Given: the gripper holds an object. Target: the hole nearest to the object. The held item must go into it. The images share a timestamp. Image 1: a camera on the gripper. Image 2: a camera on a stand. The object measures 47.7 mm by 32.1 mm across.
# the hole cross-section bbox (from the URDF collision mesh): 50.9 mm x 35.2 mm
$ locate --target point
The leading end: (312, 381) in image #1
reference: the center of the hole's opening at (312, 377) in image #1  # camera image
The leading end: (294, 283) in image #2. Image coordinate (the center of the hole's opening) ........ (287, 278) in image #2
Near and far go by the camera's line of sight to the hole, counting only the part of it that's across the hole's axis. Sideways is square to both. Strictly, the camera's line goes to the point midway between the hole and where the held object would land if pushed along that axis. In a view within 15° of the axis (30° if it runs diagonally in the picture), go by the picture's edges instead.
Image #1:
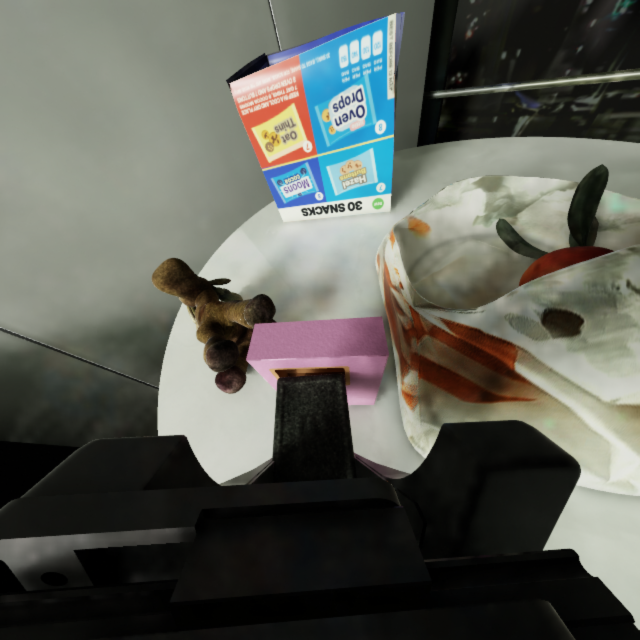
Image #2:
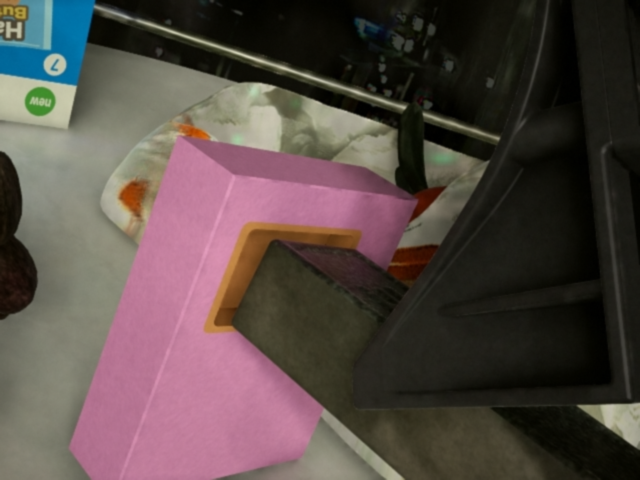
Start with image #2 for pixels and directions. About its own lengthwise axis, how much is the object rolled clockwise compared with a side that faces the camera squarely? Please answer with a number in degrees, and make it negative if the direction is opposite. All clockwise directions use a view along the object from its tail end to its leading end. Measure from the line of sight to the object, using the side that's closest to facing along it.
-20
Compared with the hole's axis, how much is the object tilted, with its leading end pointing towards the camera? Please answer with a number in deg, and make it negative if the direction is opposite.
4
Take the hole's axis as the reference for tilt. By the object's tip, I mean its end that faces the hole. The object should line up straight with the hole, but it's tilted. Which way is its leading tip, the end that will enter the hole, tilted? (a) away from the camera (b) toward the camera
b
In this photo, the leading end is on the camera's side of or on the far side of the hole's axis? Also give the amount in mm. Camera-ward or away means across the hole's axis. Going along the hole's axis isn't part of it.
Far side, 0.1 mm
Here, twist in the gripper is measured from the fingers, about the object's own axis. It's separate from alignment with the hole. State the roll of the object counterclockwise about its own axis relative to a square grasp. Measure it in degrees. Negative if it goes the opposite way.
4
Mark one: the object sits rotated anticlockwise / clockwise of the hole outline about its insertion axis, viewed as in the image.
clockwise
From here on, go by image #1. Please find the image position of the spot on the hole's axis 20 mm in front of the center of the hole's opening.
(311, 404)
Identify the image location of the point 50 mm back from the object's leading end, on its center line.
(314, 459)
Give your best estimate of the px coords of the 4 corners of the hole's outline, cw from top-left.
(273, 369), (344, 367), (346, 384), (286, 385)
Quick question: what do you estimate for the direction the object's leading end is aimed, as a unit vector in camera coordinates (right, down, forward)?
[-0.05, -0.82, 0.56]
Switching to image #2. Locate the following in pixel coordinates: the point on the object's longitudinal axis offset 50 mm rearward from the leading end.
(405, 370)
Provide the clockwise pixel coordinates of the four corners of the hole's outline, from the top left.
(250, 228), (355, 235), (318, 321), (211, 326)
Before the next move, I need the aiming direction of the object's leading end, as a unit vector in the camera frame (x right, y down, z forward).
[-0.68, -0.49, 0.54]
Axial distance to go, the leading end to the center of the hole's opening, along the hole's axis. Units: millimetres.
3.3 mm
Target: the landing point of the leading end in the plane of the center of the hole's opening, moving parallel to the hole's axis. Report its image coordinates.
(288, 278)
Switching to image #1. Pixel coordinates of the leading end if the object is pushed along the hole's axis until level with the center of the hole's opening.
(312, 377)
